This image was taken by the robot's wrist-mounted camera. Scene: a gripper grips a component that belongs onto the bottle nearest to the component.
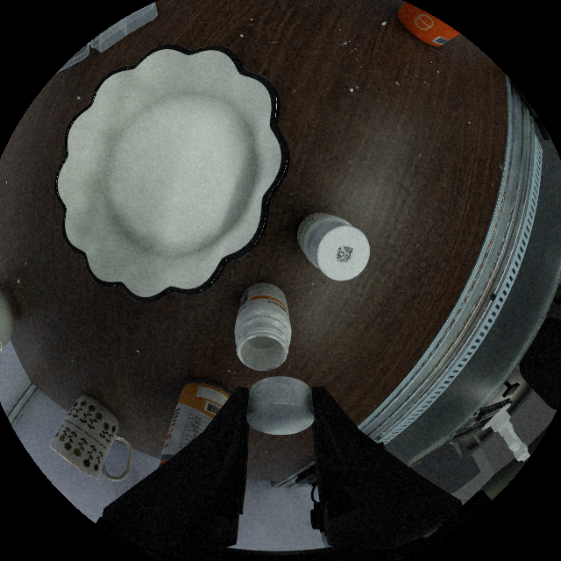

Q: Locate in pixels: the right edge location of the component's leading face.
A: [311, 394]
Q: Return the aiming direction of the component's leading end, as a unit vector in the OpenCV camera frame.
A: [0.00, -0.38, 0.93]
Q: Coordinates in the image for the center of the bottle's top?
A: [262, 354]
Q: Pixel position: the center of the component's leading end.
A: [280, 395]
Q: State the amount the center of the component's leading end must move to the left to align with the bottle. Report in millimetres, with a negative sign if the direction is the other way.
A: +8.0
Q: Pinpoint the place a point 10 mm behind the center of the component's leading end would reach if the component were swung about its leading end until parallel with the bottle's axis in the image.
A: [281, 412]
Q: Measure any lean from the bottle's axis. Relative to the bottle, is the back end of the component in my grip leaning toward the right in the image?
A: No
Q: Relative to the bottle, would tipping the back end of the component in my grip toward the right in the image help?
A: Yes
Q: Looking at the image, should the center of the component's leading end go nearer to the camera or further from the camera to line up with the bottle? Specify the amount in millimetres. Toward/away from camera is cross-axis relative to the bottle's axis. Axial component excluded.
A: 12.8 mm nearer
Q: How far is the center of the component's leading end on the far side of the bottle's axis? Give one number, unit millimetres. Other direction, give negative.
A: +12.8
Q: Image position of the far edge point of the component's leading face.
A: [280, 411]
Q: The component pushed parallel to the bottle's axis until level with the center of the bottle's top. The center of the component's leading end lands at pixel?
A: [278, 371]
